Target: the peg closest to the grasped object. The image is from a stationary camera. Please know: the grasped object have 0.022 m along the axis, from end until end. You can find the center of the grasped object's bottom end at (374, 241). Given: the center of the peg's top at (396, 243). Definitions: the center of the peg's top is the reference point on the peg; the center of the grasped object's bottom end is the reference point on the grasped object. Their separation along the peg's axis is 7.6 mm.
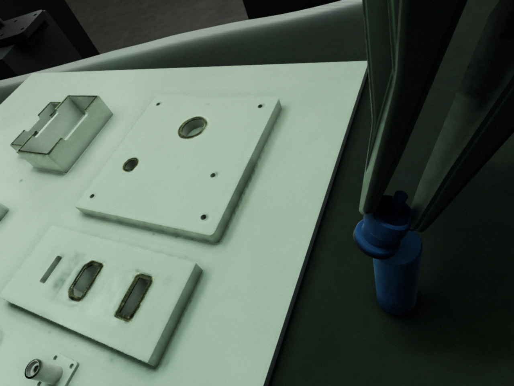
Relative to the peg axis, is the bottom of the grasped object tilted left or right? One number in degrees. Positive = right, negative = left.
-21

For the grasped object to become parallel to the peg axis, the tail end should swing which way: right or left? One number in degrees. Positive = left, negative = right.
+21

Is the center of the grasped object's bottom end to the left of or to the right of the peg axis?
Left

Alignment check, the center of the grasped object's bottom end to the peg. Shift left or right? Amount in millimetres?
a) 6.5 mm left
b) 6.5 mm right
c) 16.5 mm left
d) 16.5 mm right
b

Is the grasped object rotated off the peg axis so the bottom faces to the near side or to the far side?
Near side

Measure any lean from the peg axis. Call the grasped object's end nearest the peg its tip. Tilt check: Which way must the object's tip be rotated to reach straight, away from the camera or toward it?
The tip must be rotated 9° away from the camera.

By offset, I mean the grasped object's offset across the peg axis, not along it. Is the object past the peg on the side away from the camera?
No

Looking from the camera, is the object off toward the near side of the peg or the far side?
Near side
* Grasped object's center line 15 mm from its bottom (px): (392, 211)
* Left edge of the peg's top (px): (371, 243)
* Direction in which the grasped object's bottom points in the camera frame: [-0.09, 0.68, 0.73]
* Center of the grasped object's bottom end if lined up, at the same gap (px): (396, 232)
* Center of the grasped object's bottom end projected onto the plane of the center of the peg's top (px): (375, 252)
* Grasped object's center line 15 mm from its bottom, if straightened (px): (372, 215)
